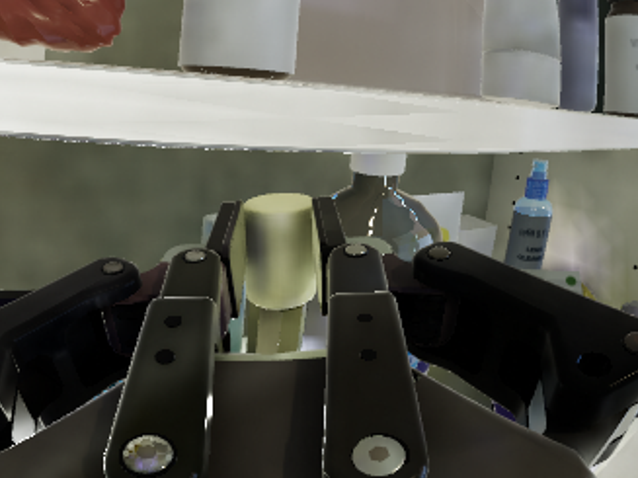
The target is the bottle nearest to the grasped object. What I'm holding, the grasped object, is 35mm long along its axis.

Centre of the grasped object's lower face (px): x=281, y=293
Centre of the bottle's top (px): x=279, y=297
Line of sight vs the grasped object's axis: 62 degrees
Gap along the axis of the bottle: 2.8 mm
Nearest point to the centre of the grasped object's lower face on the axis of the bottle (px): x=279, y=291
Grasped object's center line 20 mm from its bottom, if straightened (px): x=286, y=242
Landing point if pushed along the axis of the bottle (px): x=280, y=300
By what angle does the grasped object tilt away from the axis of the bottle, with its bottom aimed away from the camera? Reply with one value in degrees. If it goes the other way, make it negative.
2
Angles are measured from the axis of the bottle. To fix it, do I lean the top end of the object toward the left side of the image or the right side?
Right side
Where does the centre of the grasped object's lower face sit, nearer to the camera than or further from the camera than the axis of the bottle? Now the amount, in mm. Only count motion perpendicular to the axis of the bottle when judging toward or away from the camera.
2.0 mm nearer
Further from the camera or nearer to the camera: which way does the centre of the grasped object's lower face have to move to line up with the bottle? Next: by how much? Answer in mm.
2.0 mm further
